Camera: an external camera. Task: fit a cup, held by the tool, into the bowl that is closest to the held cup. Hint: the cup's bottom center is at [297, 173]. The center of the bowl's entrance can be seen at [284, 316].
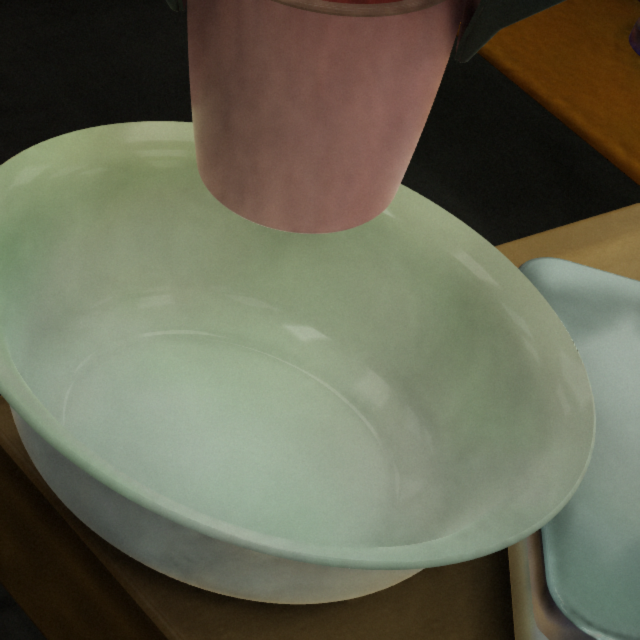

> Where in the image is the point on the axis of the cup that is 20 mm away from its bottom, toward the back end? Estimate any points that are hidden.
[308, 103]
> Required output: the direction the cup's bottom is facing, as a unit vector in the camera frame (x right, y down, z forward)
[-0.13, 0.74, 0.66]
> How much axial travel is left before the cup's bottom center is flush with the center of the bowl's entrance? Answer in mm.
27.7 mm
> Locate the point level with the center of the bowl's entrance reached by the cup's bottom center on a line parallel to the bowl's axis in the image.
[262, 264]
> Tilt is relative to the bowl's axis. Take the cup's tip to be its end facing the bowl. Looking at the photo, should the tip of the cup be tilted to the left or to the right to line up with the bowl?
To the left.
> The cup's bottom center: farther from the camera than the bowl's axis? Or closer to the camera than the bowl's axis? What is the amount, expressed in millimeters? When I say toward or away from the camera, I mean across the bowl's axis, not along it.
17.2 mm farther
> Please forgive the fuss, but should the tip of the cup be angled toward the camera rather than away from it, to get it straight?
Yes
